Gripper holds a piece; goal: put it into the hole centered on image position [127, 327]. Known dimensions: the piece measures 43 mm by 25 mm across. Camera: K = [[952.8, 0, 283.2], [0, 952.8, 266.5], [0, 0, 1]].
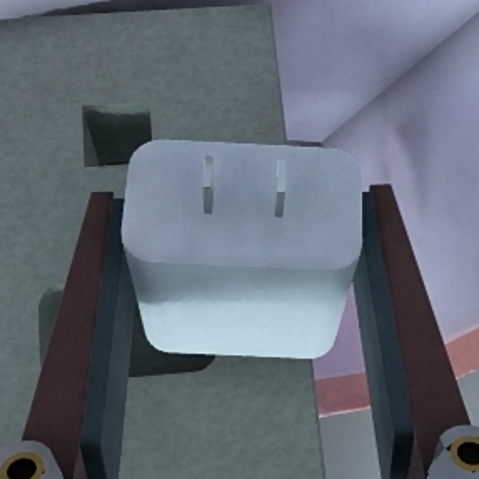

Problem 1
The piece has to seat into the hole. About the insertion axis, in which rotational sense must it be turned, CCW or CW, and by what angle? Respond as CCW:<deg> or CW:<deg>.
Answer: CCW:8
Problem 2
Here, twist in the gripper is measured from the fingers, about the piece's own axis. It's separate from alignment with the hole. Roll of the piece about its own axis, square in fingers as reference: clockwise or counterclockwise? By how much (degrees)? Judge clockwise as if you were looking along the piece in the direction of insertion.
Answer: clockwise, 4°
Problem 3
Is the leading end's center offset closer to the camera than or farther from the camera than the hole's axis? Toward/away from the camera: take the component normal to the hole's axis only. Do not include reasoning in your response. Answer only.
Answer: closer
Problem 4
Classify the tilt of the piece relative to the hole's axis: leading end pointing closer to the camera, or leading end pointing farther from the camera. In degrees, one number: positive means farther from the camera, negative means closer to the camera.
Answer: -5
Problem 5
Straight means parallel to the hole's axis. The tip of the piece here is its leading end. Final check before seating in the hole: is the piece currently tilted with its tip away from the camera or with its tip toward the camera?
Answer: It is tilted with its tip 5° toward the camera.
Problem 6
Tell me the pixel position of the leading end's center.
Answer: (241,305)
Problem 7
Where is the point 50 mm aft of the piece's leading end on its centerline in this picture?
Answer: (244,203)
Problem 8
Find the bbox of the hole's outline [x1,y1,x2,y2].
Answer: [37, 271, 219, 385]
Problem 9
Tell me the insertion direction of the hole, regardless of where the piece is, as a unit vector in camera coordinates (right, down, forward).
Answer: [-0.06, 0.32, 0.95]
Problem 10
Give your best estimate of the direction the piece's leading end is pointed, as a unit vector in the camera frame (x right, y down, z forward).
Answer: [-0.05, 0.41, 0.91]
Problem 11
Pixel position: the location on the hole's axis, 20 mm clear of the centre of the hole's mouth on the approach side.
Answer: (119,304)
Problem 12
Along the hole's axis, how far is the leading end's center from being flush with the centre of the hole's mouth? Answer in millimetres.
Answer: 22.8 mm
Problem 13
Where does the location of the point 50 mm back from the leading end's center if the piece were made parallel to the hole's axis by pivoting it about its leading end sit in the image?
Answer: (245,226)
